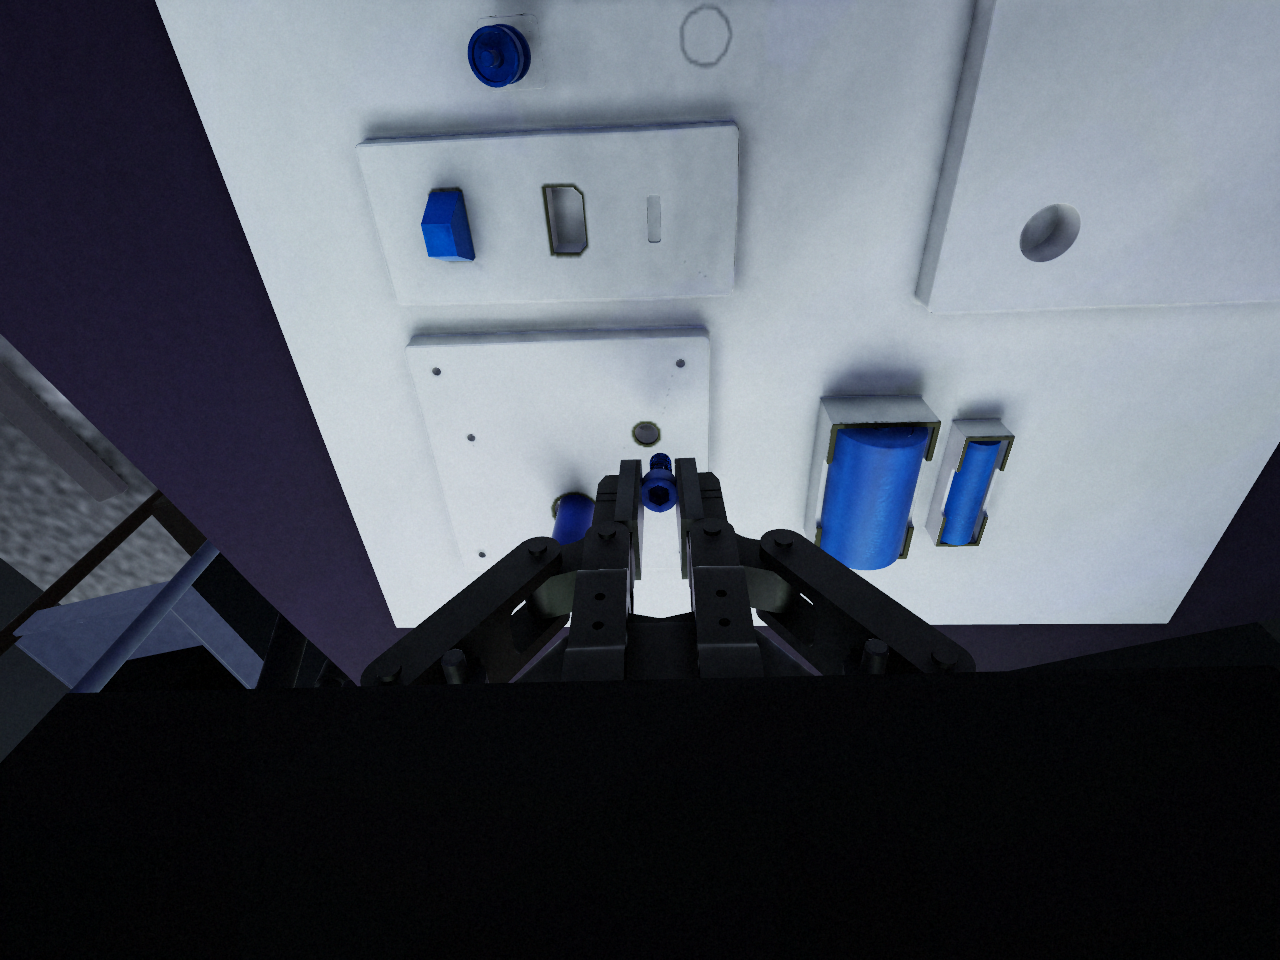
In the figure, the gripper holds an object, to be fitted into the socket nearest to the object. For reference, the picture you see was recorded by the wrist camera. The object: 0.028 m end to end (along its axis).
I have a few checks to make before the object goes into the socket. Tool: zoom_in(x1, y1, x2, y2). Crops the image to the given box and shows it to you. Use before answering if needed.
zoom_in(600, 370, 750, 520)
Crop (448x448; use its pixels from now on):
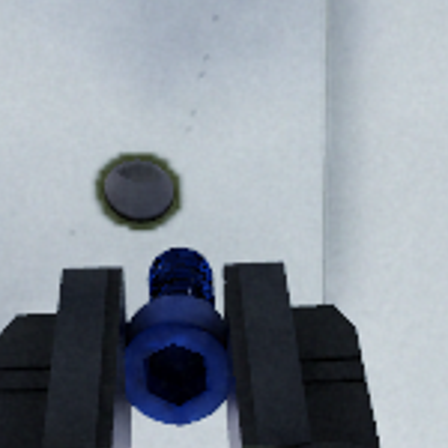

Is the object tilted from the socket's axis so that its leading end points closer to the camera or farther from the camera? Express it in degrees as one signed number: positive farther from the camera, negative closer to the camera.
+11

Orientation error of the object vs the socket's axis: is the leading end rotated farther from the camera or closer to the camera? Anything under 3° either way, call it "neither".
Farther
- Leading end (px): [180, 275]
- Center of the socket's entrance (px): [139, 191]
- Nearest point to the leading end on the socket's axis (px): [135, 276]
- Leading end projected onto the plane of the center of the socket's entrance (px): [182, 190]
